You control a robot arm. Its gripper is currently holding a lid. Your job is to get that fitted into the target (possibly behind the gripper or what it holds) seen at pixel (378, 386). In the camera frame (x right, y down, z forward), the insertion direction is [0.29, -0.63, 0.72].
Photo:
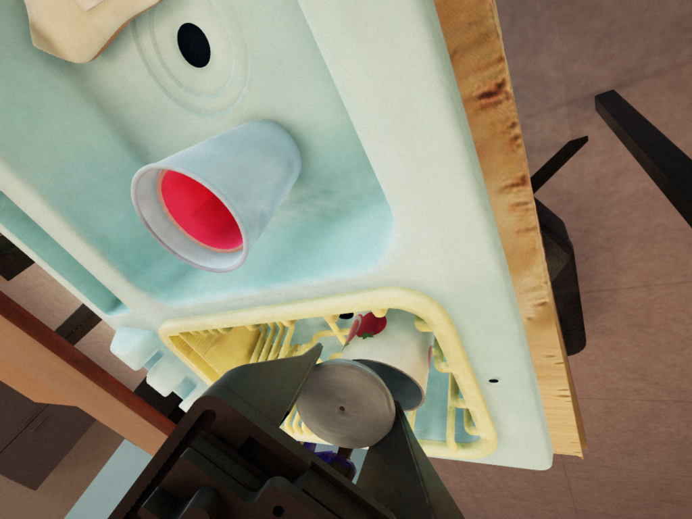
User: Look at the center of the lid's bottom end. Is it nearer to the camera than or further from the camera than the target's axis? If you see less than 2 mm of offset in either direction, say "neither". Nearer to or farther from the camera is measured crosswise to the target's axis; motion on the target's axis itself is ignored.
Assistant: neither
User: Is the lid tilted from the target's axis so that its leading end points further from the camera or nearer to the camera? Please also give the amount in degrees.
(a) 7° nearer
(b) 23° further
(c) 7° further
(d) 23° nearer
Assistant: b
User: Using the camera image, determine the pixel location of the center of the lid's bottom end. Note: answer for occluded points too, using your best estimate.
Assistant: (346, 397)
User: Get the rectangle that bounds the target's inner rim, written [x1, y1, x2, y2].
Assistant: [337, 360, 422, 410]
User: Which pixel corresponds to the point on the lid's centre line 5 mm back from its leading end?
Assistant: (343, 404)
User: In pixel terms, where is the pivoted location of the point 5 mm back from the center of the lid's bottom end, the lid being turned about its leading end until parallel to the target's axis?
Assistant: (343, 407)
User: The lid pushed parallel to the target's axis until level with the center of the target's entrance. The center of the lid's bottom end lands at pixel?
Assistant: (352, 377)
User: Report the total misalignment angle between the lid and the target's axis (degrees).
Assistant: 23
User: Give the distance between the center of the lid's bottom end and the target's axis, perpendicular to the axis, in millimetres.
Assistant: 13
